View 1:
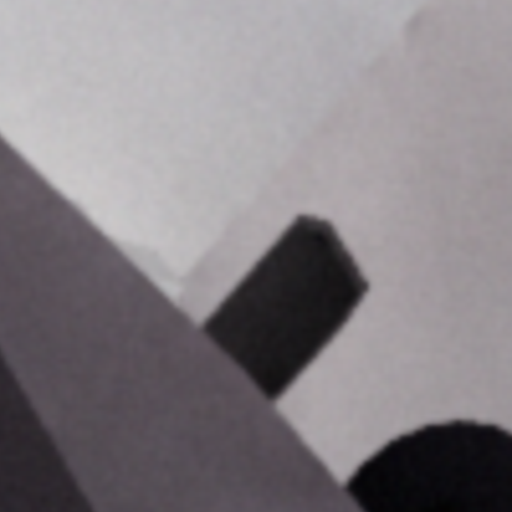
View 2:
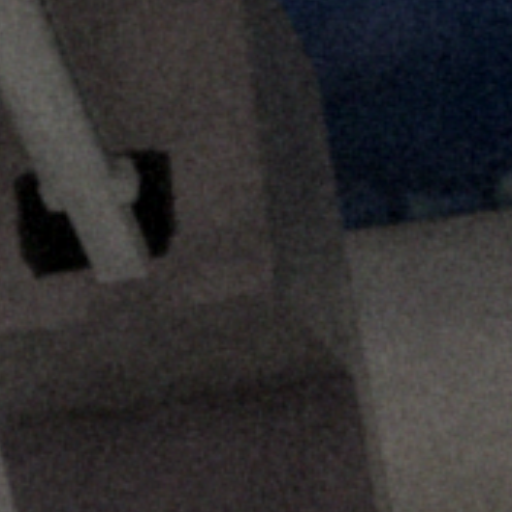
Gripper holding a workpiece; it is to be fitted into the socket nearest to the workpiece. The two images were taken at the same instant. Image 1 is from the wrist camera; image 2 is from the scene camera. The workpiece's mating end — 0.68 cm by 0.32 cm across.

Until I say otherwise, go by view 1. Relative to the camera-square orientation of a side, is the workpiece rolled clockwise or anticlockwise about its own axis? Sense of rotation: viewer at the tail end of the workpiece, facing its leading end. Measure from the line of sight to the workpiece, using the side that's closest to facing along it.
clockwise

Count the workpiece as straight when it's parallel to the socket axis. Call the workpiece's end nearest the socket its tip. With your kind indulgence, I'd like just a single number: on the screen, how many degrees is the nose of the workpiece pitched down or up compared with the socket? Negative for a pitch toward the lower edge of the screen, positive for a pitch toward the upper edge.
+9°

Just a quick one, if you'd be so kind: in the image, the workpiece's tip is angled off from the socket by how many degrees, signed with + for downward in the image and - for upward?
-9°

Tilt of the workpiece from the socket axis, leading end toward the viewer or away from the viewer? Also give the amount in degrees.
22° away

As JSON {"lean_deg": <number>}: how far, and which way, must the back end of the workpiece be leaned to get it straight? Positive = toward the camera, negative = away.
{"lean_deg": -22}

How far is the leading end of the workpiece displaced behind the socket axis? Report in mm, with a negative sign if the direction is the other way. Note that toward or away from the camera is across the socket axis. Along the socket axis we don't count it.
6.4

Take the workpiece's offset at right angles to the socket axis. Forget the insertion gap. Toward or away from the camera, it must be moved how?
Toward the camera
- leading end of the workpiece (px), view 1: (146,295)
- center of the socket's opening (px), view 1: (256,341)
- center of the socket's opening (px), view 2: (95,212)
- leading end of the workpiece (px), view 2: (124,266)
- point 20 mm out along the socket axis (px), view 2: (7,133)
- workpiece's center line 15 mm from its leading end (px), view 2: (67,138)
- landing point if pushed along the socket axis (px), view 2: (135,275)
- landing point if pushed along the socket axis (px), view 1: (188,320)
